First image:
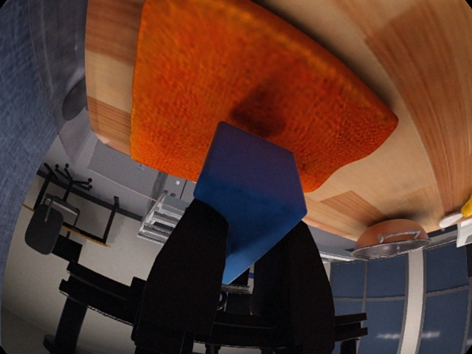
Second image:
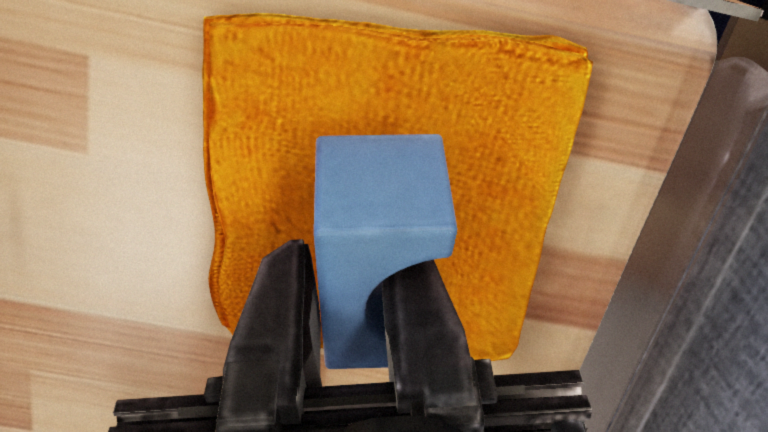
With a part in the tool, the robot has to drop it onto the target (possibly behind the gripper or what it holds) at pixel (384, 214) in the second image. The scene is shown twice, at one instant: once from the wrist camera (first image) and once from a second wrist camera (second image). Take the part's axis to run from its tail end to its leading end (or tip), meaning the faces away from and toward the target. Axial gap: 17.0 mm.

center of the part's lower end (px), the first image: (228, 190)
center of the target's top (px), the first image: (236, 147)
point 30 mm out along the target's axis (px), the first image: (222, 212)
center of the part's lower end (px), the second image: (376, 215)
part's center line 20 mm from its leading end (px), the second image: (380, 276)
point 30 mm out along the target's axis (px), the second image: (384, 267)
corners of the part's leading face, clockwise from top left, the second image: (315, 132), (445, 132), (423, 277), (323, 279)
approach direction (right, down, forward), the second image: [0.00, -0.45, 0.89]
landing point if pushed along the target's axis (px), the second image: (377, 188)
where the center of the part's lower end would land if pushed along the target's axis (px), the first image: (234, 158)
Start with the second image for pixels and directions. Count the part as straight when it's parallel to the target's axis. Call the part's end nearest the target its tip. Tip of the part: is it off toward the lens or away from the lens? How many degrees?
Toward the lens, 23°
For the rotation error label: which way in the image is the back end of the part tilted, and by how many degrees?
Right, 3°
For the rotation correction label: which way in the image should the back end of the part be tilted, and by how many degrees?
Left, 3°
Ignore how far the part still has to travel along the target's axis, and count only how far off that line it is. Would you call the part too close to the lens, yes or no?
Yes
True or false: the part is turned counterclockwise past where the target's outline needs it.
True
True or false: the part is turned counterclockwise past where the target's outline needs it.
True
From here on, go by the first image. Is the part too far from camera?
Yes
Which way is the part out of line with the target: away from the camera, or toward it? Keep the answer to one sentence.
It is out of line away from the camera.
